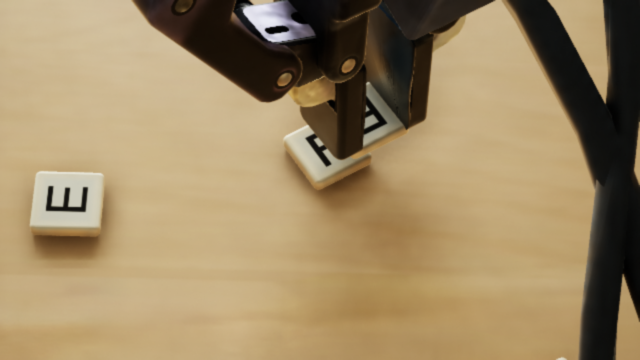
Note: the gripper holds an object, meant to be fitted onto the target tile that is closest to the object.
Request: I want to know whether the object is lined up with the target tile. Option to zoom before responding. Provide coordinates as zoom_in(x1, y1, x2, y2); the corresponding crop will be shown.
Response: zoom_in(230, 0, 510, 280)
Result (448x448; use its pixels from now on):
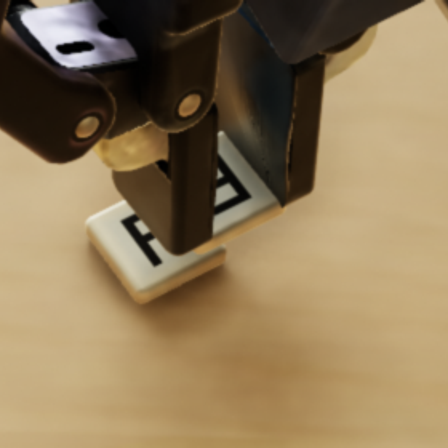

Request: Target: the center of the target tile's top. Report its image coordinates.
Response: (156, 233)

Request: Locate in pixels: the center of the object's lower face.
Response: (213, 197)

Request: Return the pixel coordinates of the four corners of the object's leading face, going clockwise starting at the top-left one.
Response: (138, 181), (229, 137), (288, 213), (197, 259)

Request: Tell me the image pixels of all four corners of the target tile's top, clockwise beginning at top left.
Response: (81, 218), (172, 173), (231, 249), (139, 296)

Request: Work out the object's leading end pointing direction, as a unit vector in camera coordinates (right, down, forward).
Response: [-0.04, 0.54, 0.84]

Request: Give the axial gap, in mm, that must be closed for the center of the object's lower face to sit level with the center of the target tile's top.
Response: 7.0 mm

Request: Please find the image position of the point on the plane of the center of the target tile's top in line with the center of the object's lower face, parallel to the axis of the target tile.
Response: (210, 220)

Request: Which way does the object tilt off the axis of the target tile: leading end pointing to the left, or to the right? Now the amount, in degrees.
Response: right, 0.2 degrees

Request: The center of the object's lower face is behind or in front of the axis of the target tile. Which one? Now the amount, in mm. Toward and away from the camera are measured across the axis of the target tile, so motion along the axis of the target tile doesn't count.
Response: behind, 4.2 mm

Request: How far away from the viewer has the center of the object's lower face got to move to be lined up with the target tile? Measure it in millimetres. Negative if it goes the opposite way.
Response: -4.2
